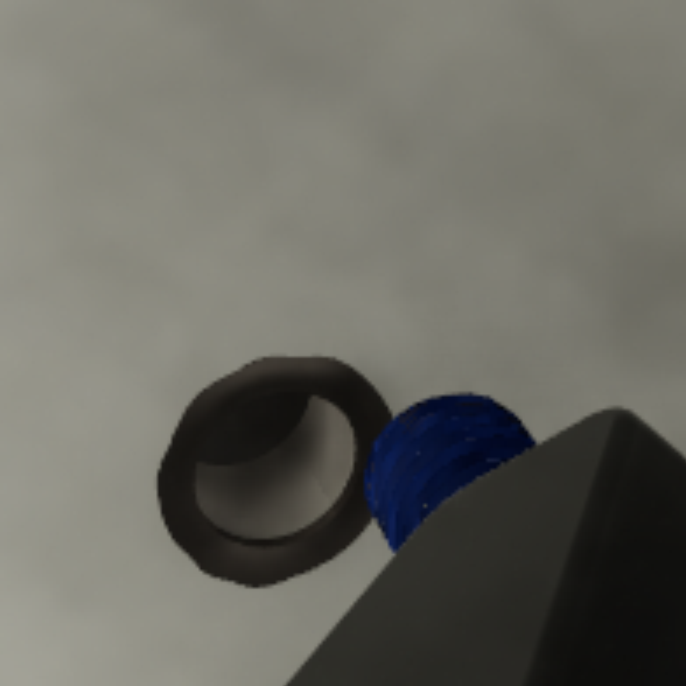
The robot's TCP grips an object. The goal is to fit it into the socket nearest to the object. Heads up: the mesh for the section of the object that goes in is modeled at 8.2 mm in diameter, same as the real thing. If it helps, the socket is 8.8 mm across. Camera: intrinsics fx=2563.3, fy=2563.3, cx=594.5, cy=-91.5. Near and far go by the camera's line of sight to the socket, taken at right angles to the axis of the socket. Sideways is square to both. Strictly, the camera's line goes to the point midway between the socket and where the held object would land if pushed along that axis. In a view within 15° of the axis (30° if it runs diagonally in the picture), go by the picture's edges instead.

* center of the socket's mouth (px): [278, 470]
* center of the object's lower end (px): [447, 468]
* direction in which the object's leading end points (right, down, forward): [-0.31, -0.19, 0.93]
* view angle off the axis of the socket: 31.2°
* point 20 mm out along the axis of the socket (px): [392, 673]
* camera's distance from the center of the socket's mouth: 13.7 cm
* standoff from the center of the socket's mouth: 12.5 mm
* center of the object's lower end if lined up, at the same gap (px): [345, 590]
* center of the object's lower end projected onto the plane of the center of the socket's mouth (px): [371, 359]
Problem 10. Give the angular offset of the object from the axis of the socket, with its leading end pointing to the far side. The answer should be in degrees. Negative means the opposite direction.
5.5
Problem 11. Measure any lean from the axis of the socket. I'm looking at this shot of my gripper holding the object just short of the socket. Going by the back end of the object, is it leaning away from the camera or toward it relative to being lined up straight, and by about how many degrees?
Toward the camera, 5.5°
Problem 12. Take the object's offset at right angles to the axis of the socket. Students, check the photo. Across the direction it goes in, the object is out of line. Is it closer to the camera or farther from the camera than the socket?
Closer
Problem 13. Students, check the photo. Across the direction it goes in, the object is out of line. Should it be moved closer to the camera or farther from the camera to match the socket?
Farther
